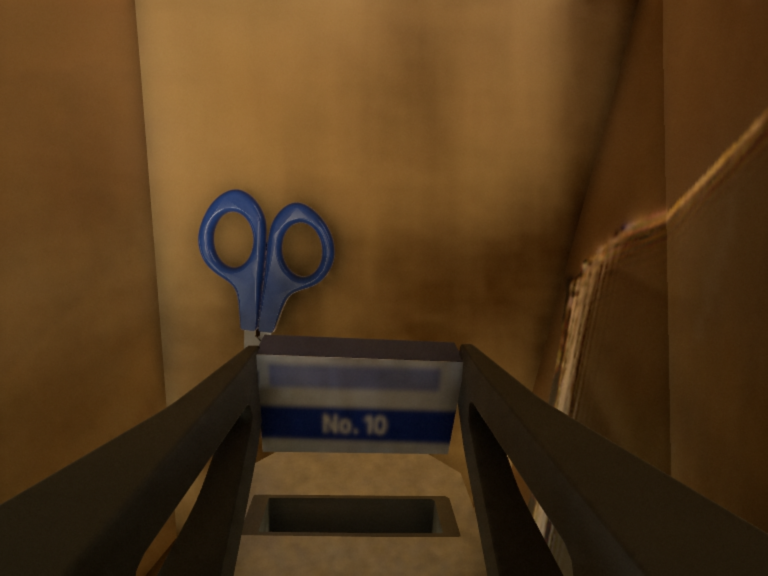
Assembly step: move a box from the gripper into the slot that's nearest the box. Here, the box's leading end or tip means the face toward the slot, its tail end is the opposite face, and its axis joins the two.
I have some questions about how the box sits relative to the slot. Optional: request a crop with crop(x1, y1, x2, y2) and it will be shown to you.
crop(190, 266, 500, 576)
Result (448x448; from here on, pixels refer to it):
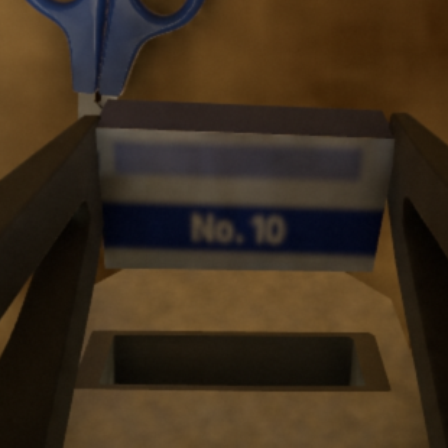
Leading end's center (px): x=241, y=250
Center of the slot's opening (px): x=234, y=359
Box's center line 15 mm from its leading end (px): x=244, y=179
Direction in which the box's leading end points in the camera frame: [-0.06, 0.96, 0.27]
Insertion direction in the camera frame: [-0.05, 0.98, 0.20]
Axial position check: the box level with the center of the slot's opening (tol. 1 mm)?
No
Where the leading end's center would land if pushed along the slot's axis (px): x=235, y=370
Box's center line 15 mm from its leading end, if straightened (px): x=244, y=176
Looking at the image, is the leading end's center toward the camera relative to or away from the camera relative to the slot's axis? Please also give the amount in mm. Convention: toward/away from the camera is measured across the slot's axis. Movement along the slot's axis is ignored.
3.2 mm toward
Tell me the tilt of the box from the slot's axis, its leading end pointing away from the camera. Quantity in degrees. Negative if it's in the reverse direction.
4
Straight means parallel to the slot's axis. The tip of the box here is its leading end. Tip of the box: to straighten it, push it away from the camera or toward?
Toward
